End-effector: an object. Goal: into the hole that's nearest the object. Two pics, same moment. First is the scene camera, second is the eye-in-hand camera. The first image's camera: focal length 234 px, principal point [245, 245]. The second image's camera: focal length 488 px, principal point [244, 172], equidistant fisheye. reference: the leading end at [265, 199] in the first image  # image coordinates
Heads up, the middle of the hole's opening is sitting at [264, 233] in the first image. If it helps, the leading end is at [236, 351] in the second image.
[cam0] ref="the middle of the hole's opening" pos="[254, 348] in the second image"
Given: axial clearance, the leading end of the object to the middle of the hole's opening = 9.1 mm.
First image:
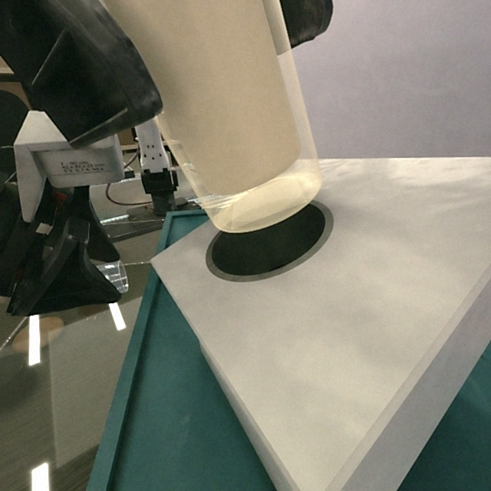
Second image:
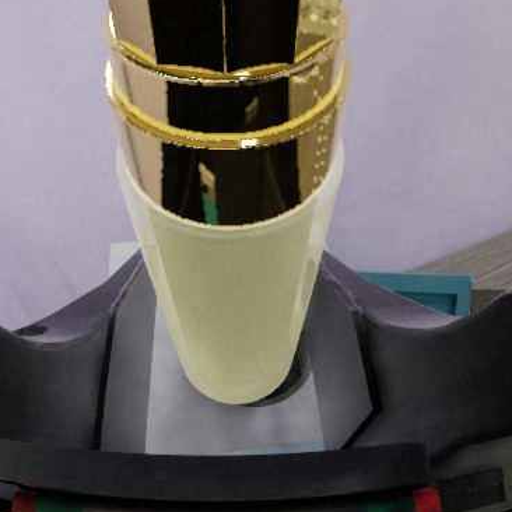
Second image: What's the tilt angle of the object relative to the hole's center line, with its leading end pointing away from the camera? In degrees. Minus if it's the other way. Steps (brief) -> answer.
Leading end at [236, 351]
50 mm back along its center line: [234, 294]
If it were straight, that would be at [232, 292]
The difference has a component of 1.9 px nearer to the camera
At about 3.13 px/mm, that's 1.9 / 3.13 = 0.6 mm
Its back end leans asin(0.6 / 50) = 1° that way, so its leading end points further from the camera
Answer: 1
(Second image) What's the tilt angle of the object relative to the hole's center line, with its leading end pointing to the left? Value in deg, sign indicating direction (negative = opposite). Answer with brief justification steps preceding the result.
Leading end at [236, 351]
50 mm back along its center line: [234, 294]
If it were straight, that would be at [232, 292]
The difference has a component of 2.5 px to the right
At about 3.53 px/mm, that's 2.5 / 3.53 = 0.7 mm
Its back end leans asin(0.7 / 50) = 1° that way, so its leading end points to the left
Answer: 1
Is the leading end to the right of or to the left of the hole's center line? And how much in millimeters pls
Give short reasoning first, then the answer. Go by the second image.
Leading end at [236, 351], hole at [254, 348]
Gap along the axis ≈ 9.1 mm
Pushed straight in, it lands at [237, 359]
Its miss has a component of 17.8 px to the left
Scale that way ≈ 2.56 px/mm
Offset = 17.8 / 2.56 = 7.0 mm
Answer: Left, 7.0 mm
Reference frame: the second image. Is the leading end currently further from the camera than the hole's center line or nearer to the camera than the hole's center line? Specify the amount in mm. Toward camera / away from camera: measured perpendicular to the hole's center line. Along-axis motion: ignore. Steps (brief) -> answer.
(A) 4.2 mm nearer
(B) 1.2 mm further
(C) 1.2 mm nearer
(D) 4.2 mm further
The second image: leading end at [236, 351], hole at [254, 348]
The first image: leading end at [265, 199], hole at [264, 233]
Let g be the gap along the axis, d the offset away from the second image's camera, and s the offset to the right in the second image
s ≈ -6.9 mm
In the second image it looks -1.2 mm out along the axis: 0.34 g + 0.94 d + 0.05 s = -1.2
In the first image it looks 11.1 mm out along the axis: 0.86 g - 0.48 d - 0.19 s = 11.1
Solving: g = 9.0 mm, d = -4.2 mm
Answer: A
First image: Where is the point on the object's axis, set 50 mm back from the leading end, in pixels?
[196, 31]
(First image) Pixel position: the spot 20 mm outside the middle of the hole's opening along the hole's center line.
[243, 183]
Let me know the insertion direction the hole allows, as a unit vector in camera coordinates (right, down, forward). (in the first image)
[0.38, 0.76, 0.53]
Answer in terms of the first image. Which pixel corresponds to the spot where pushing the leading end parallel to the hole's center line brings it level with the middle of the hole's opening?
[272, 220]
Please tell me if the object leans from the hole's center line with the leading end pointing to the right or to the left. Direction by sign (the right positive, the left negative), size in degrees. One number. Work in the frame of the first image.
1
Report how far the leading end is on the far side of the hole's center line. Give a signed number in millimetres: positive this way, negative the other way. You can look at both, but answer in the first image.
6.7
